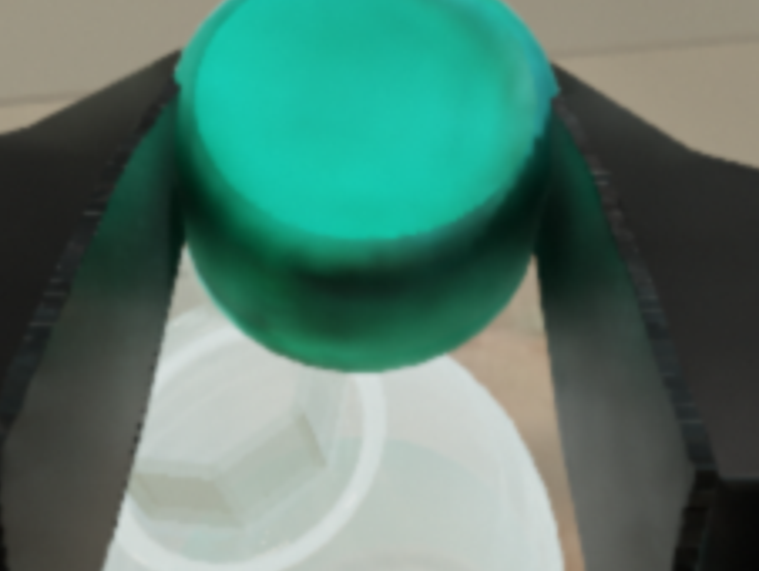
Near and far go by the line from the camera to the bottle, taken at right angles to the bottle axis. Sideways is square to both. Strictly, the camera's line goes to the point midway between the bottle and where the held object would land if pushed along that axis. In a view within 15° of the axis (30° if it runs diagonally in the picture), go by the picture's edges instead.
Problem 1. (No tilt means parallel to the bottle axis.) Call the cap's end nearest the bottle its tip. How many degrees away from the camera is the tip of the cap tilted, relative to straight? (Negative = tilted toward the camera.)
8.6°
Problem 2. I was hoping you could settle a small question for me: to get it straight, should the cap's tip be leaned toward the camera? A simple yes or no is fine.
Yes
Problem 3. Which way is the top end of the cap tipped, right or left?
It's tipped right.
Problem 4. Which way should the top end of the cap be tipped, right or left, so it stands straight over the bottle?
It should be tipped left.
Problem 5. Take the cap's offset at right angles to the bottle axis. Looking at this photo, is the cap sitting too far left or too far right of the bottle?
It's sitting too far right.
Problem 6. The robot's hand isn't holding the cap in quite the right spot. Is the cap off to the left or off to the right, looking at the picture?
It's off to the right.
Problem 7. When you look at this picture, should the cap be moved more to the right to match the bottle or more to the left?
left
